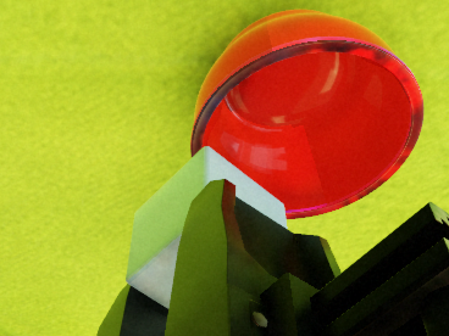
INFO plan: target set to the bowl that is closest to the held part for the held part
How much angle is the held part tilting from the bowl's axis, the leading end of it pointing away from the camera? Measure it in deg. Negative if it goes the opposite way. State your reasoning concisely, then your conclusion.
Leading end at (208,207)
10 mm back along its center line: (207,236)
If it were straight, that would be at (212,241)
The difference has a component of 5.5 px nearer to the camera
At about 3.12 px/mm, that's 5.5 / 3.12 = 1.8 mm
Its rear end leans asin(1.8 / 10) = 10° that way, so its leading end points further from the camera
=> +10
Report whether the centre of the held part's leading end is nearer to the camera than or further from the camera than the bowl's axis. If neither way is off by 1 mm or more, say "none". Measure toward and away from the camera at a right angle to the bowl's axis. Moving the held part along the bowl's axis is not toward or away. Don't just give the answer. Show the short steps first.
Leading end at (208,207), bowl at (304,142)
Gap along the axis ≈ 3.7 mm
Pushed straight in, it lands at (206,195)
Its miss has a component of 31.3 px further from the camera
Scale that way ≈ 3.34 px/mm
Offset = 31.3 / 3.34 = 9.4 mm
=> Further
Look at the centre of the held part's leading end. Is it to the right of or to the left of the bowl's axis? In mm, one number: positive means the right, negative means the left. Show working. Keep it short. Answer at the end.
Leading end at (208,207), bowl at (304,142)
Gap along the axis ≈ 3.7 mm
Pushed straight in, it lands at (206,195)
Its miss has a component of 106.5 px to the left
Scale that way ≈ 4.73 px/mm
Offset = 106.5 / 4.73 = 22.5 mm
=> -22.5
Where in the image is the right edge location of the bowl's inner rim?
(412,119)
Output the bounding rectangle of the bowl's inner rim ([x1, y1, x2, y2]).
[202, 52, 411, 213]
